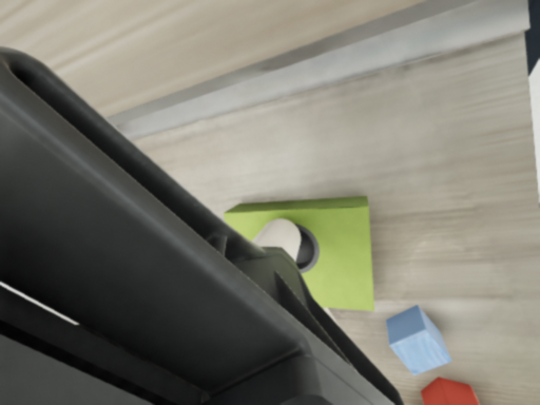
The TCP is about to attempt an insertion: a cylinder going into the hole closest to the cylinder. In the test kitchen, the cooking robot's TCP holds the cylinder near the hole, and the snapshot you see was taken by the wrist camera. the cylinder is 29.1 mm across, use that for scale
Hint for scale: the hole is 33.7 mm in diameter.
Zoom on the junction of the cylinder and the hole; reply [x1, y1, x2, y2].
[220, 180, 350, 310]
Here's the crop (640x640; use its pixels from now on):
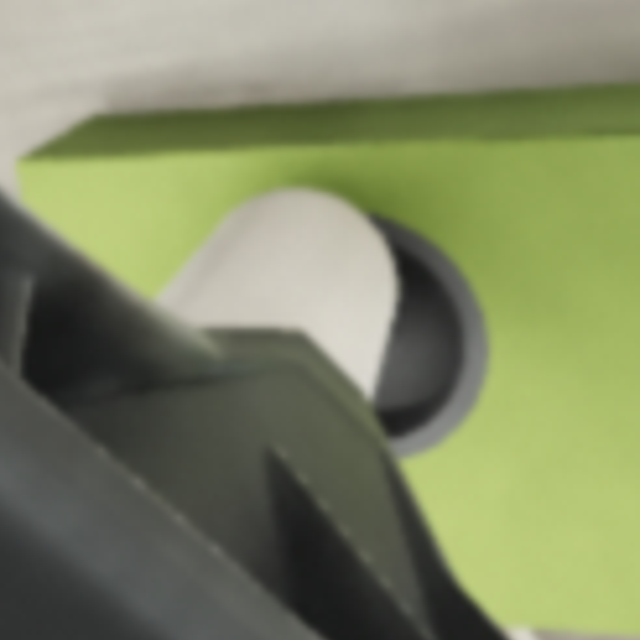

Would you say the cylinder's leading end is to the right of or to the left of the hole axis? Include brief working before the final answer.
Leading end at (298, 284), hole at (352, 339)
Gap along the axis ≈ 3.5 mm
Pushed straight in, it lands at (304, 275)
Its miss has a component of 49.5 px left
Scale that way ≈ 6.51 px/mm
Offset = 49.5 / 6.51 = 7.6 mm
Answer: Left

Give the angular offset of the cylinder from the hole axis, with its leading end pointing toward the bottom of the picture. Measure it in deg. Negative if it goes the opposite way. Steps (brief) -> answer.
Leading end at (298, 284)
10 mm back along its center line: (287, 304)
If it were straight, that would be at (279, 309)
The difference has a component of 5.5 px toward the top of the picture
At about 6.63 px/mm, that's 5.5 / 6.63 = 0.8 mm
Its rear end leans asin(0.8 / 10) = 5° that way, so its leading end points toward the bottom of the picture
Answer: 5

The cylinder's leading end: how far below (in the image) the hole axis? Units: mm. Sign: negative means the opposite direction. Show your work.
Leading end at (298, 284), hole at (352, 339)
Gap along the axis ≈ 3.5 mm
Pushed straight in, it lands at (304, 275)
Its miss has a component of 57.6 px toward the top of the picture
Scale that way ≈ 6.2 px/mm
Offset = 57.6 / 6.2 = 9.3 mm
Answer: -9.3

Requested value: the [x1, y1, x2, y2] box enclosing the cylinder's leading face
[202, 188, 397, 377]

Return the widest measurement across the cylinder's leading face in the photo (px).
198 px

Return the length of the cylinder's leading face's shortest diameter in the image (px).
186 px

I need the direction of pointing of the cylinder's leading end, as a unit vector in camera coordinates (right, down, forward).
[0.19, -0.16, 0.97]

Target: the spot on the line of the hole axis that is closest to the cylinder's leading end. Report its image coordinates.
(347, 348)
